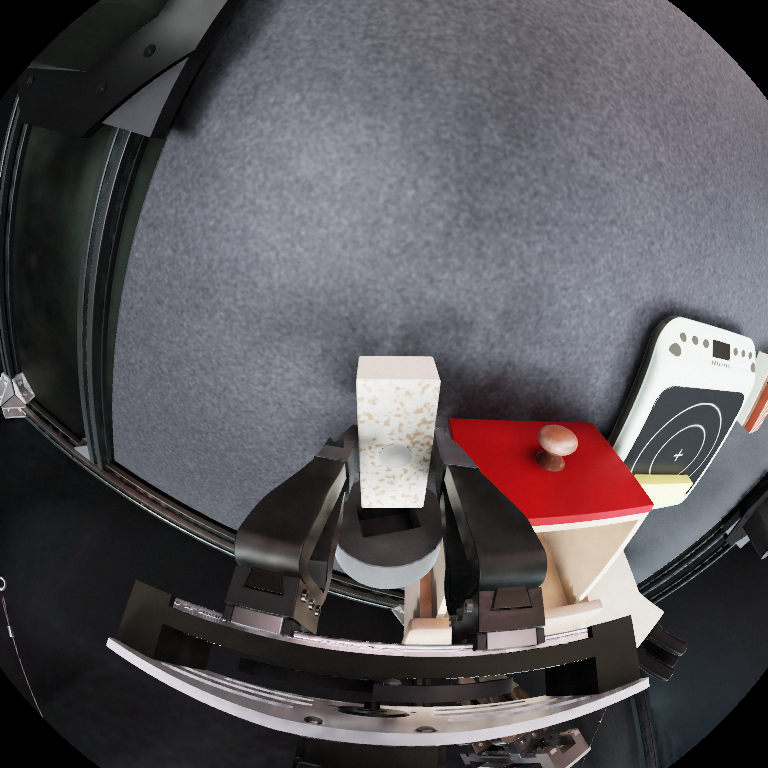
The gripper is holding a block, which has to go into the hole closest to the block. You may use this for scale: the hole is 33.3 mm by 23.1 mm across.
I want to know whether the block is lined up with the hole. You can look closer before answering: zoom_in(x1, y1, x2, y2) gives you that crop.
zoom_in(260, 320, 560, 620)
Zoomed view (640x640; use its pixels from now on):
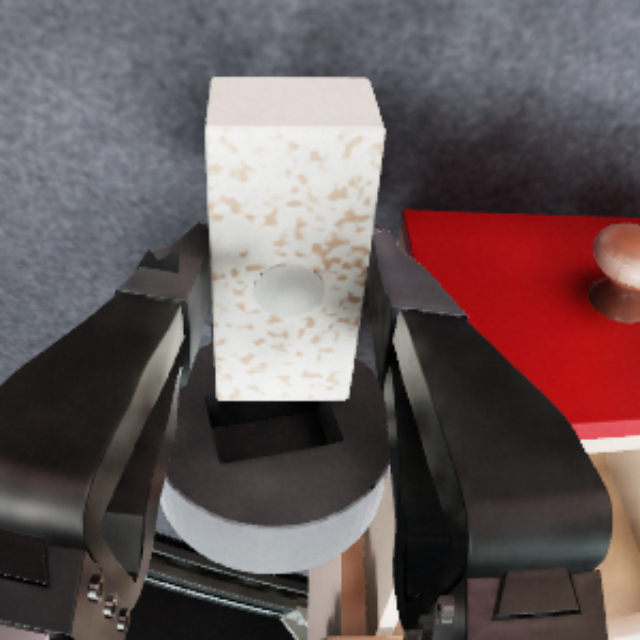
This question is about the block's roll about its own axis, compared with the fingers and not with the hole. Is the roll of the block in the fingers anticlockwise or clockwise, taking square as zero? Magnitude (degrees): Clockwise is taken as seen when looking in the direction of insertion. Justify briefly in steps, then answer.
Across its leading end, its midline runs from (218, 369) to (344, 368)
Square in the fingers, that would run from (218, 365) to (344, 372)
So it's rolled about 5° anticlockwise
Answer: anticlockwise, 5 deg
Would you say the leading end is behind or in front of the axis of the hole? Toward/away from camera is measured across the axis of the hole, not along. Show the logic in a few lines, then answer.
Leading end at (281, 369), hole at (272, 419)
Gap along the axis ≈ 24.8 mm
Pushed straight in, it lands at (278, 427)
Its miss has a component of 8.5 px toward the viewer
Scale that way ≈ 2.97 px/mm
Offset = 8.5 / 2.97 = 2.9 mm
Answer: in front
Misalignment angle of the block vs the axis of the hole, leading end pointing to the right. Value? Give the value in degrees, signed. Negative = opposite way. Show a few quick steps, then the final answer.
Leading end at (281, 369)
50 mm back along its center line: (289, 204)
If it were straight, that would be at (290, 205)
The difference has a component of 0.9 px to the left
At about 5.11 px/mm, that's 0.9 / 5.11 = 0.2 mm
Its rear end leans asin(0.2 / 50) = 0° that way
Answer: 0
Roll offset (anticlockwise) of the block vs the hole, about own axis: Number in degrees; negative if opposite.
-12
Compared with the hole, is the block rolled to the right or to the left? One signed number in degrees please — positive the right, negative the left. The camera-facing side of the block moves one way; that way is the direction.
-12
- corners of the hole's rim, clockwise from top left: (204, 396), (320, 377), (344, 441), (219, 464)
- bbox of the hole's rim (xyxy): [204, 377, 344, 464]
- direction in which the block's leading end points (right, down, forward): [-0.01, 0.86, 0.51]
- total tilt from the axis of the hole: 0 deg
